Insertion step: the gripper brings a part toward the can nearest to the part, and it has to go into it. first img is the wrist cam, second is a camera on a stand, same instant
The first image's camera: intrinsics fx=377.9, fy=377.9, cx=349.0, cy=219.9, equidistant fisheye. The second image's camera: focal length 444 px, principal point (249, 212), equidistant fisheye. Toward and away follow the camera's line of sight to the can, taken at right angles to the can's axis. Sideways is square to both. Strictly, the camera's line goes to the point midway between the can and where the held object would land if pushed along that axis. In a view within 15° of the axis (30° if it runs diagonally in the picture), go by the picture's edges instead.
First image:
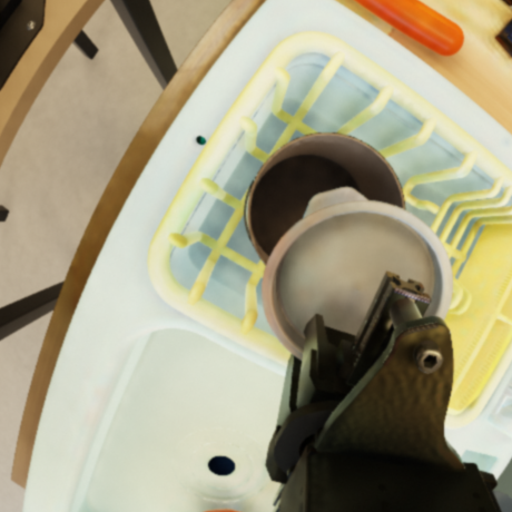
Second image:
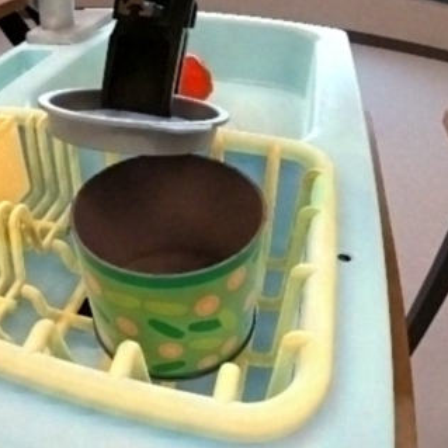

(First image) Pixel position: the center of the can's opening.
(330, 213)
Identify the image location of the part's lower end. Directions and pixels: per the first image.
(356, 285)
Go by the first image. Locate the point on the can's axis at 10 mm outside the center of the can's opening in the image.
(336, 213)
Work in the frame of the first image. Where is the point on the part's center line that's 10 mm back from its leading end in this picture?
(359, 297)
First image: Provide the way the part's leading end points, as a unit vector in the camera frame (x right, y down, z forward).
[-0.07, -0.26, 0.96]
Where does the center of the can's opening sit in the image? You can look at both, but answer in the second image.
(167, 204)
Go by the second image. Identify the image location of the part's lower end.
(131, 131)
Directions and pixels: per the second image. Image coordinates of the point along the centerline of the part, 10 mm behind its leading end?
(134, 103)
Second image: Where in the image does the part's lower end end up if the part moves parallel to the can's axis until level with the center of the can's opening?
(134, 166)
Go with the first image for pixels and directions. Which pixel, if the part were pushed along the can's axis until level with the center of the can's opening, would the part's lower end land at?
(346, 278)
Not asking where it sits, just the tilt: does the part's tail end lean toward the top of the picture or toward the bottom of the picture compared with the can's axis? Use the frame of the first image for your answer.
Down
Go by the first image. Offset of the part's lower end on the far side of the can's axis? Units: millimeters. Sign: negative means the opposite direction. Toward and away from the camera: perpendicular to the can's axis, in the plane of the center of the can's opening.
+15.1
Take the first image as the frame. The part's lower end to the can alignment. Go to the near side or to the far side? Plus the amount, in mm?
15.1 mm to the near side
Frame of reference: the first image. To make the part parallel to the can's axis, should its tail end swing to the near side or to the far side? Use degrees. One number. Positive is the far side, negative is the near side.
+6
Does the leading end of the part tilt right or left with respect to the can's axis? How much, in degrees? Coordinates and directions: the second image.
9 deg left
